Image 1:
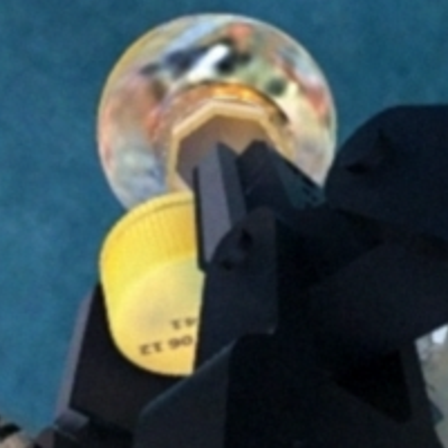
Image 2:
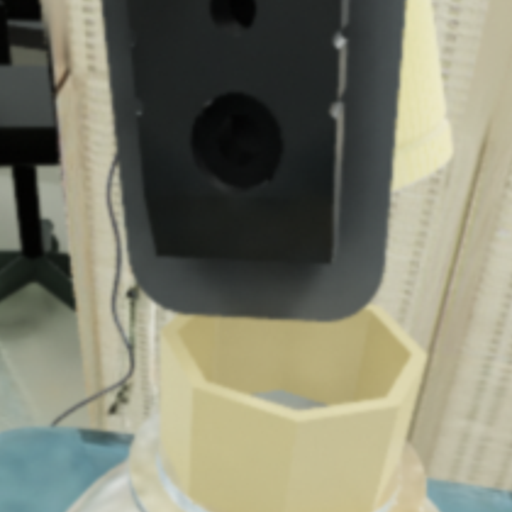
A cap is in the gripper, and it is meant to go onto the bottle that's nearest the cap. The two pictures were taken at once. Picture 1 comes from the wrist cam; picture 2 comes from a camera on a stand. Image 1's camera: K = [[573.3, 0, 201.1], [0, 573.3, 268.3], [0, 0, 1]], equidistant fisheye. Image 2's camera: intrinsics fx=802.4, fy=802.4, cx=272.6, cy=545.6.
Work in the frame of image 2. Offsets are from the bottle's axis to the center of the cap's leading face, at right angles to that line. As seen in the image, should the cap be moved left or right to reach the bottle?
Right

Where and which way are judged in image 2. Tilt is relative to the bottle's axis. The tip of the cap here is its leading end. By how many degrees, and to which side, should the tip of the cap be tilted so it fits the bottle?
21° to the left

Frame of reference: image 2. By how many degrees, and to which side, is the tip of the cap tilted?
21° to the right

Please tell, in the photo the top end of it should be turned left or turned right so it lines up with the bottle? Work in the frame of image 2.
right

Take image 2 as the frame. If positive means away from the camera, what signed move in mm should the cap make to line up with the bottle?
-18.1 mm

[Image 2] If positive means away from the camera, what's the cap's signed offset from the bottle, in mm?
+18.1 mm

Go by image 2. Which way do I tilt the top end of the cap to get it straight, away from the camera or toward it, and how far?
Toward the camera, 9 degrees
